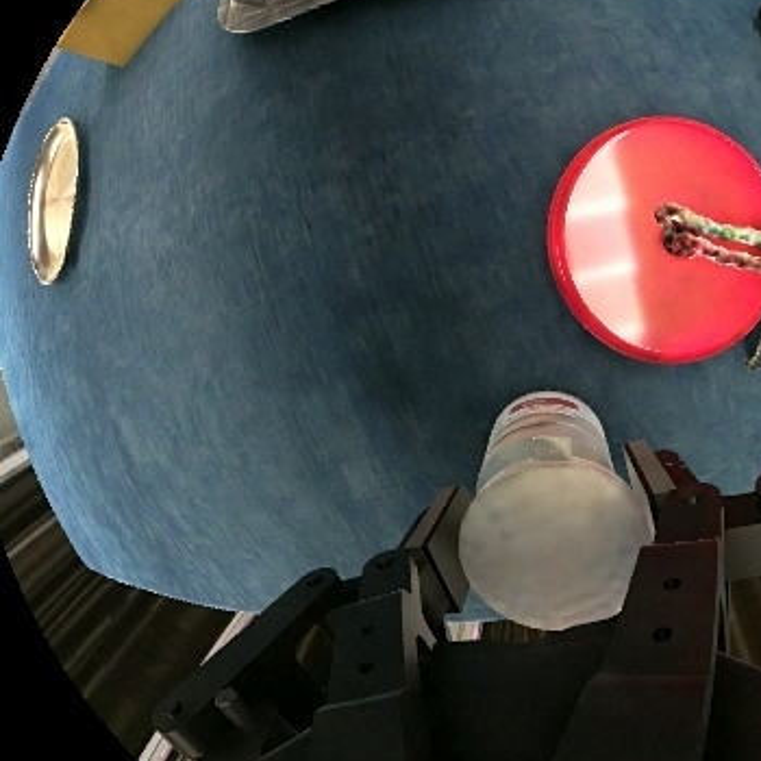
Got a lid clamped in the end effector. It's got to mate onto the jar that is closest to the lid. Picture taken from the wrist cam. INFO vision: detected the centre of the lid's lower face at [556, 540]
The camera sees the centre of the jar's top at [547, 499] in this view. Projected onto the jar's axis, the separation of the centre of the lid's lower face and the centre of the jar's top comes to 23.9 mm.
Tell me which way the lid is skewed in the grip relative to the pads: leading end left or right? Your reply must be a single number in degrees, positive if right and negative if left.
0

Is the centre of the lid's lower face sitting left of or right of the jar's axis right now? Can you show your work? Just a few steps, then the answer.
Leading end at [556, 540], jar at [547, 499]
Gap along the axis ≈ 23.9 mm
Pushed straight on, it lands at [555, 495]
Its miss has a component of 8.4 px right
Scale that way ≈ 2.99 px/mm
Offset = 8.4 / 2.99 = 2.8 mm
Answer: Right

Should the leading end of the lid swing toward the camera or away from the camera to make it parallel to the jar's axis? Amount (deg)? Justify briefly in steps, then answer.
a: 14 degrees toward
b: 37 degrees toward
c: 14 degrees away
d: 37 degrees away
If it were straight, the lid would be seen about 41° from end-on
It's seen about 27° from end-on
Its rear end leans 41 - 27 = 14° toward the camera, so its leading end points away from the camera
Answer: a
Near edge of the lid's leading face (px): [557, 454]
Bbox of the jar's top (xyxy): [476, 435, 618, 551]
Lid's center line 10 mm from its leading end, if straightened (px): [557, 564]
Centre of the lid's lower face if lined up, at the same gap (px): [546, 545]
